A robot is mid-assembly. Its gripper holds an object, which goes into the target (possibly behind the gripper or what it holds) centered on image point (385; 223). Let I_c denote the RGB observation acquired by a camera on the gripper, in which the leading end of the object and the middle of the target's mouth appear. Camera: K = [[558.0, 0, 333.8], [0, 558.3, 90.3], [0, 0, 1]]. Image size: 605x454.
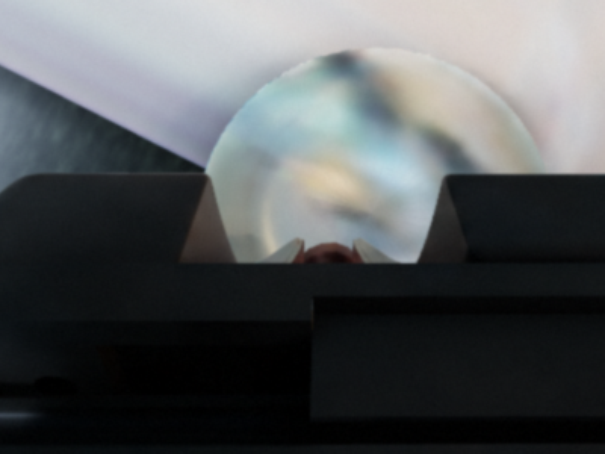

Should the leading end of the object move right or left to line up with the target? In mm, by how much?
Right, 20 mm
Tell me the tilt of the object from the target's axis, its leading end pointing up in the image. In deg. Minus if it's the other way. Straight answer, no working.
+5
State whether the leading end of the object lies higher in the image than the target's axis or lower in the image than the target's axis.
Lower
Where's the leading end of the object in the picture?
(327, 275)
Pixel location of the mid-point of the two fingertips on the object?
(327, 250)
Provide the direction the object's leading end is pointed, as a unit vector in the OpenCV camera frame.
[-0.14, -0.03, 0.99]
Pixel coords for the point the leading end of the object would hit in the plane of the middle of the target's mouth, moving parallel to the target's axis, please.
(324, 269)
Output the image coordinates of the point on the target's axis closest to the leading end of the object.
(391, 228)
